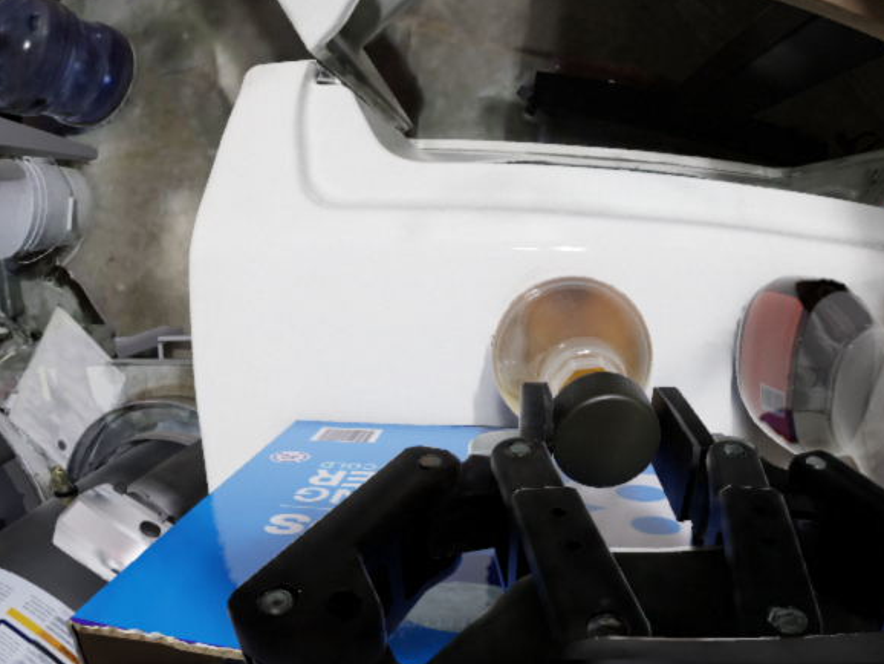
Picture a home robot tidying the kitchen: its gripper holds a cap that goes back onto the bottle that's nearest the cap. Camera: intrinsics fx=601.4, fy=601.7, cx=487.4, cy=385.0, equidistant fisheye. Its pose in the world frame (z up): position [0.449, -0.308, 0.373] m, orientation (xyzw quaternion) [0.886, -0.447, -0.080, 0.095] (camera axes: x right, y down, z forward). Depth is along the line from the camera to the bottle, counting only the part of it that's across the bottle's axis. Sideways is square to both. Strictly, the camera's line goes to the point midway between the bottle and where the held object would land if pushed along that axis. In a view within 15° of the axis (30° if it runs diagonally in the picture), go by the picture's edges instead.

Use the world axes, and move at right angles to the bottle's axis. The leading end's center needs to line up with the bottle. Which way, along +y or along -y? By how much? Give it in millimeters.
0 mm
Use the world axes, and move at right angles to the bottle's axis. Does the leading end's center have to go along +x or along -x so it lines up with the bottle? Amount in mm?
0 mm
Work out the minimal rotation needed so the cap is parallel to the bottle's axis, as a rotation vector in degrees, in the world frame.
[-8, 7, 0]
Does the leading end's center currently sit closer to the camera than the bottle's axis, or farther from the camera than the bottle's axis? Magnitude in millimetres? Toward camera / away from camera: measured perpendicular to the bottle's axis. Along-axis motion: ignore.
0 mm
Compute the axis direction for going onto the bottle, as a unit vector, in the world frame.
[0.00, 0.00, -1.00]
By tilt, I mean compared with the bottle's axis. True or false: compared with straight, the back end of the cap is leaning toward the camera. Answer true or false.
false
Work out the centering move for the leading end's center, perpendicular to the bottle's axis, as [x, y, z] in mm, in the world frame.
[0.1, 0.3, 0.0]
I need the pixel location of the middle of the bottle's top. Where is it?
(591, 400)
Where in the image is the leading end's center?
(599, 420)
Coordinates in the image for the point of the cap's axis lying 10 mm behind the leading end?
(605, 438)
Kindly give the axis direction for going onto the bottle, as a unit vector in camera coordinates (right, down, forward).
[0.06, -0.24, 0.97]
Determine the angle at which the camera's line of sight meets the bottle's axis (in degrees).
17
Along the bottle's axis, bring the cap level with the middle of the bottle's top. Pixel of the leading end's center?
(591, 401)
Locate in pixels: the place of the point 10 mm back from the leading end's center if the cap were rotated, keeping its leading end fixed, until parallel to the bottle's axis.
(604, 431)
